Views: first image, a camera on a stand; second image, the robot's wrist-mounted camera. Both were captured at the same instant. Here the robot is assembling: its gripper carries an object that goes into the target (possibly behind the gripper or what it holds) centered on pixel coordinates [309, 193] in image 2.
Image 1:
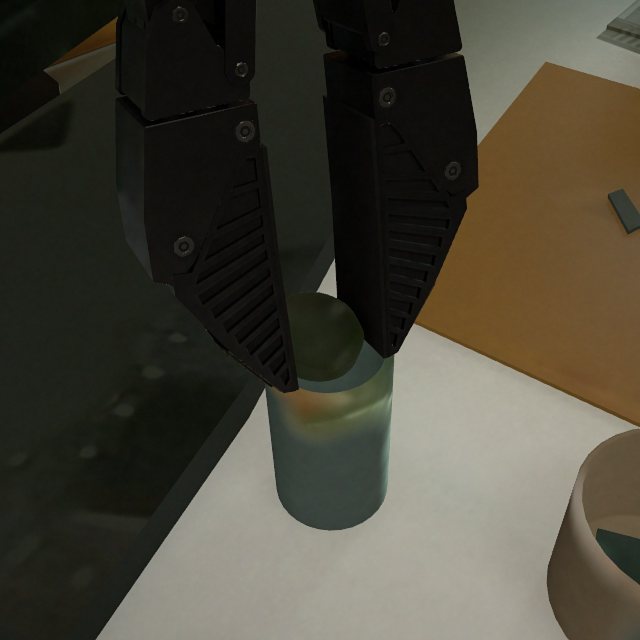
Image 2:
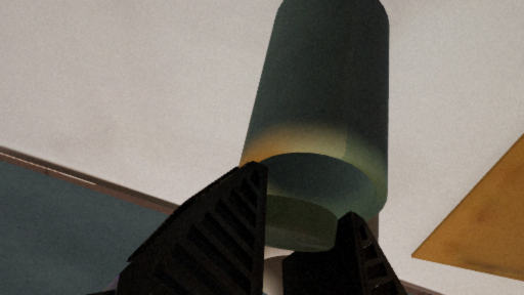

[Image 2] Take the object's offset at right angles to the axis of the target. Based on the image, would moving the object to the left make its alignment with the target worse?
Yes
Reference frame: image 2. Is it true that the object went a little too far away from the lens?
No
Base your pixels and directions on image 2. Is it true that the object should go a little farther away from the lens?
Yes
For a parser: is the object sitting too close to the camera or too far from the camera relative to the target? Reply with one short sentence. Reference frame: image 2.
It is too close to the camera.
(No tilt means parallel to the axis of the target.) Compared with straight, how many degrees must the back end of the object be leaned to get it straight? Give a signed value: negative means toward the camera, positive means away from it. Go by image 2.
-16.3°
